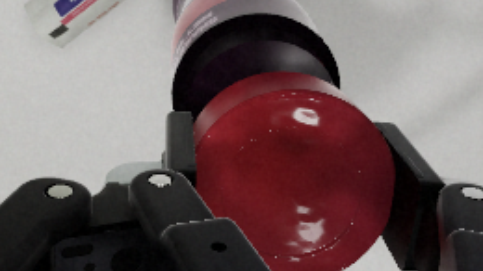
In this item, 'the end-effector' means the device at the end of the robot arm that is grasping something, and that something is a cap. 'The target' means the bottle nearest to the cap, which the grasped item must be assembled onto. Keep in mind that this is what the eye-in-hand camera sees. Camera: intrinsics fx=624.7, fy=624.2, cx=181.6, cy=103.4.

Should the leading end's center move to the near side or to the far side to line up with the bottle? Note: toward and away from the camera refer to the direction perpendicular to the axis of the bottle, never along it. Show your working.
Leading end at (278, 163), bottle at (261, 111)
Gap along the axis ≈ 14.1 mm
Pushed straight on, it lands at (270, 137)
Its miss has a component of 27.2 px to the far side
Scale that way ≈ 3.14 px/mm
Offset = 27.2 / 3.14 = 8.7 mm
So: near side
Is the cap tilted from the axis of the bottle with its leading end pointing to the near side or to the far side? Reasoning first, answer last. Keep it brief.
Leading end at (278, 163)
20 mm back along its center line: (291, 193)
If it were straight, that would be at (291, 207)
The difference has a component of 13.1 px to the near side
At about 3.55 px/mm, that's 13.1 / 3.55 = 3.7 mm
Its back end leans asin(3.7 / 20) = 11° that way, so its leading end points to the far side
So: far side
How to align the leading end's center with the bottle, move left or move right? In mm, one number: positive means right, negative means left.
-0.2
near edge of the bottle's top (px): (239, 43)
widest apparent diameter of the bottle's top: 153 px
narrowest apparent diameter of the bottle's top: 134 px
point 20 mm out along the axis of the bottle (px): (272, 147)
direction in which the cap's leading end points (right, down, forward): [0.00, -0.25, 0.97]
